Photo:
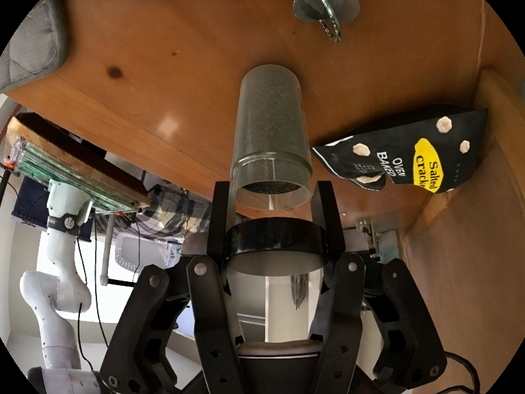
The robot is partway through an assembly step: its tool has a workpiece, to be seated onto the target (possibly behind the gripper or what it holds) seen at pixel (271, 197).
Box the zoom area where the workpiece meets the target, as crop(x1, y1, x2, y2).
crop(180, 120, 360, 300)
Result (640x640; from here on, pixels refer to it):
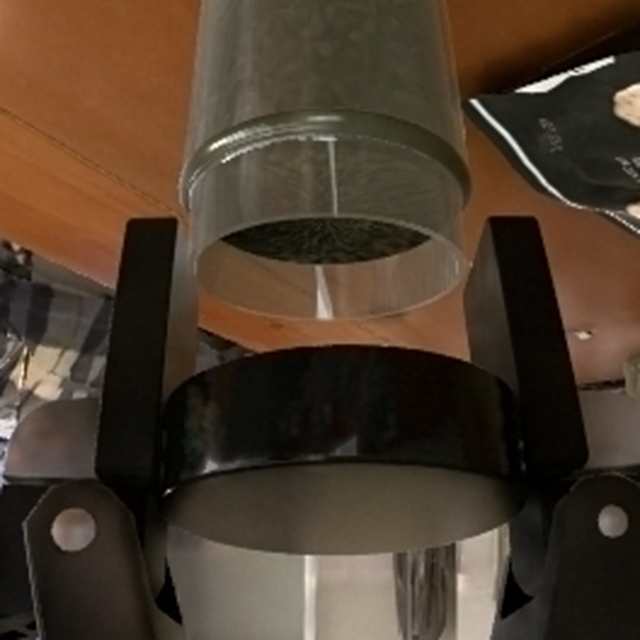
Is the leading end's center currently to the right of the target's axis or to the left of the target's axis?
Right
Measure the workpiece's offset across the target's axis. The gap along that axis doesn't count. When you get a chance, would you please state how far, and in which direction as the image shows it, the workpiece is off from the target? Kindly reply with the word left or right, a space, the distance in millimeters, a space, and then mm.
right 1.9 mm
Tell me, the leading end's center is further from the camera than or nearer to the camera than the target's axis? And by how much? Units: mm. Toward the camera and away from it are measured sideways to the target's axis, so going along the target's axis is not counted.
Nearer, 5.4 mm
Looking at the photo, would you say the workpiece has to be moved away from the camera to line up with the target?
Yes
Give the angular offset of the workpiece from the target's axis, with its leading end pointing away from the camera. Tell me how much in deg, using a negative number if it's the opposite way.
11
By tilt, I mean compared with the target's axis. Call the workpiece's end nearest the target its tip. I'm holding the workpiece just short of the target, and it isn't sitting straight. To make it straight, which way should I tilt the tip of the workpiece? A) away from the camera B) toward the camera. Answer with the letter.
B
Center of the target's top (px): x=325, y=276
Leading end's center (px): x=340, y=425
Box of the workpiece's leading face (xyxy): [164, 342, 518, 479]
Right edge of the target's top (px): x=465, y=275
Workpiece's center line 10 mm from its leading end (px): x=341, y=502
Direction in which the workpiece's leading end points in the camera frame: [0.02, -0.83, 0.56]
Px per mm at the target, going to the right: 7.0
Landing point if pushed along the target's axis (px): x=339, y=261
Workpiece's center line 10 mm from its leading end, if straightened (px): x=341, y=504
